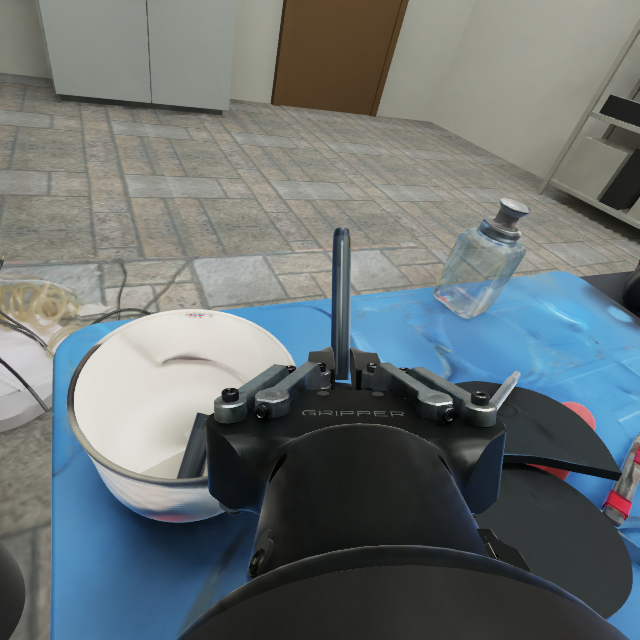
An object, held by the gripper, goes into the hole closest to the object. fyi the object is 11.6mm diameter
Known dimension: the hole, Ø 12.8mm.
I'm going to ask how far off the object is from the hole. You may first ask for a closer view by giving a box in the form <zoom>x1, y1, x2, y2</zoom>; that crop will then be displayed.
<zoom>260, 300, 390, 430</zoom>
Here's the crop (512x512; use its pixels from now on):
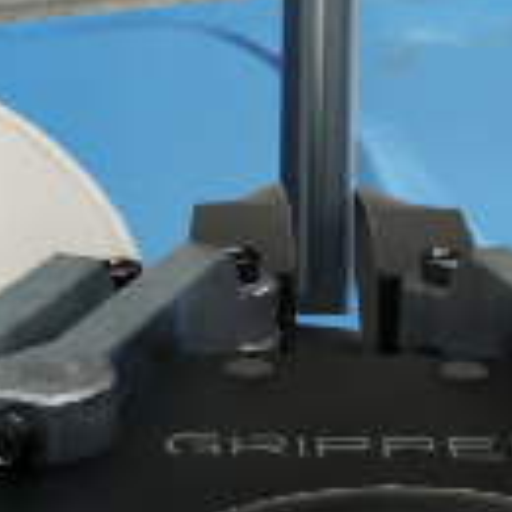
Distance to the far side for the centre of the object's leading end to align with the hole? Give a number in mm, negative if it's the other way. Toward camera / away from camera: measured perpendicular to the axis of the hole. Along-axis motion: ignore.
-5.1
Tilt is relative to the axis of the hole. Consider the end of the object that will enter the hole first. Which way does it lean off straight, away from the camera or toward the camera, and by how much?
Toward the camera, 18°
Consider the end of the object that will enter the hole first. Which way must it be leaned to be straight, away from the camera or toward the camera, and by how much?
Away from the camera, 18°
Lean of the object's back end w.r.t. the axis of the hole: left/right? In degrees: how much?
8° left
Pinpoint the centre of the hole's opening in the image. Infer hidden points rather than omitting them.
(358, 357)
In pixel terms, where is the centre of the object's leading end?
(316, 313)
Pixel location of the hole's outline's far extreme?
(360, 340)
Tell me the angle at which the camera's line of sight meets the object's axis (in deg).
87
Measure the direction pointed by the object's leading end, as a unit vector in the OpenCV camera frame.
[-0.02, 0.99, -0.10]
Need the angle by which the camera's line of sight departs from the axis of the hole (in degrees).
68
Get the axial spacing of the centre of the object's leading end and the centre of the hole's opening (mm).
3.7
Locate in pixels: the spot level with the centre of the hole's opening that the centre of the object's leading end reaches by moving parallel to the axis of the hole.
(312, 336)
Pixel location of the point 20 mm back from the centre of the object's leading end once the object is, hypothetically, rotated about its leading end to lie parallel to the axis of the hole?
(335, 185)
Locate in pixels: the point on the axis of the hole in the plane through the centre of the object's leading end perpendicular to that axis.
(362, 333)
